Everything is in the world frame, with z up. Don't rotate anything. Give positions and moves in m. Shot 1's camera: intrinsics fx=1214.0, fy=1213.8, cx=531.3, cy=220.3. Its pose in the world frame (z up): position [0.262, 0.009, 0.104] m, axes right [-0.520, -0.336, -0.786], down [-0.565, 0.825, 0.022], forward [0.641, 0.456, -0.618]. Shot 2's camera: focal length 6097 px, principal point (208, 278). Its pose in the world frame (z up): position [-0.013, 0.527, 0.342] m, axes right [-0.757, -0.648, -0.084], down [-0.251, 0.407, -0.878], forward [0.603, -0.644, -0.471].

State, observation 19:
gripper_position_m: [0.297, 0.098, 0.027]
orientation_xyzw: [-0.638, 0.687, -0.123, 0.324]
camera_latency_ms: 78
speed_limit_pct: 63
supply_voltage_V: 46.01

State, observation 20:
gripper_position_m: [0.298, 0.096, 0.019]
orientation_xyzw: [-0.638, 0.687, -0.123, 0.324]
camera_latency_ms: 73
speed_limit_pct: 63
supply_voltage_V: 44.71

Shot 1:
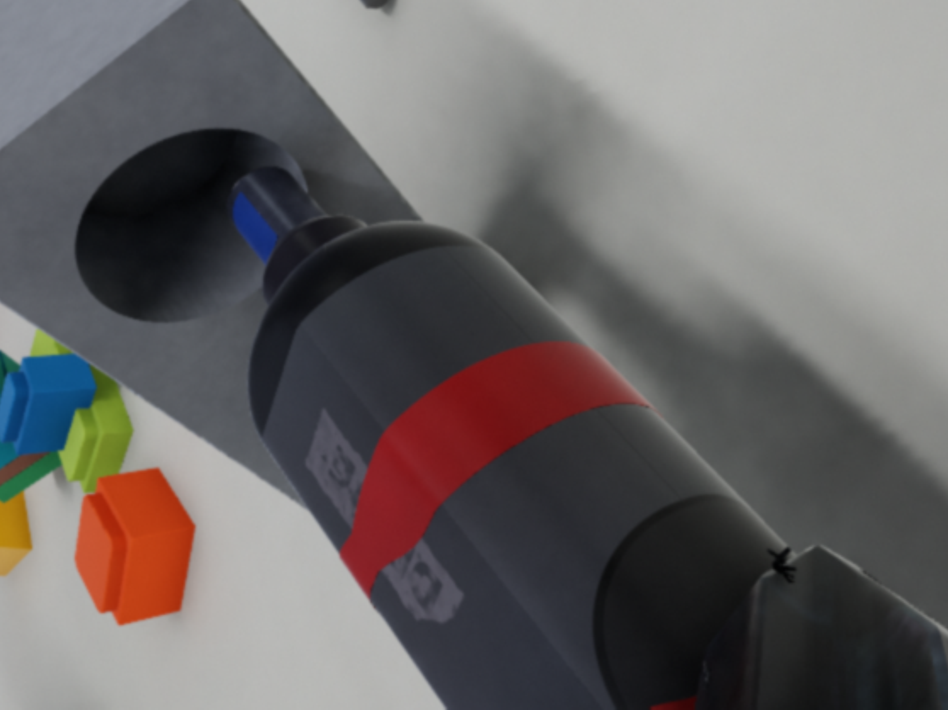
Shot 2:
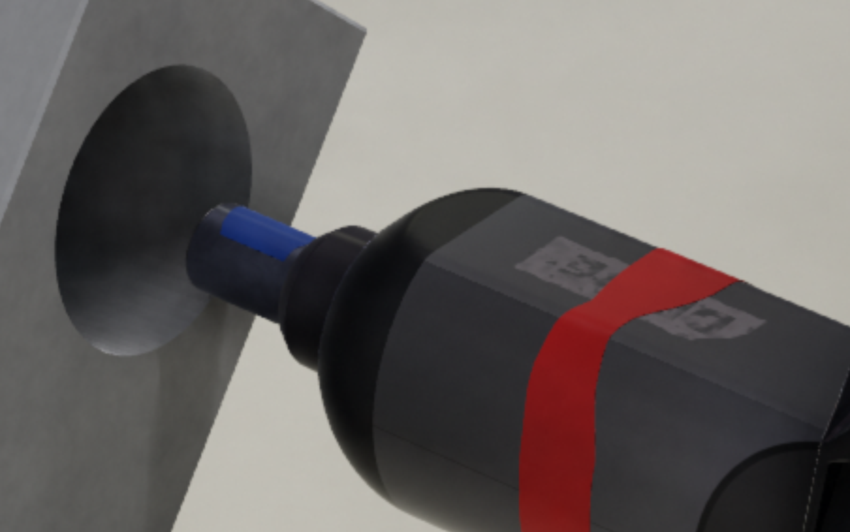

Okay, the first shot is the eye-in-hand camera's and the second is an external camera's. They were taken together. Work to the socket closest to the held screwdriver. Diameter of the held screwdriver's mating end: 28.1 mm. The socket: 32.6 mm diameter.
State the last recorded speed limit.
63%
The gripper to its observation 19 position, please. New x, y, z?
[0.297, 0.098, 0.027]
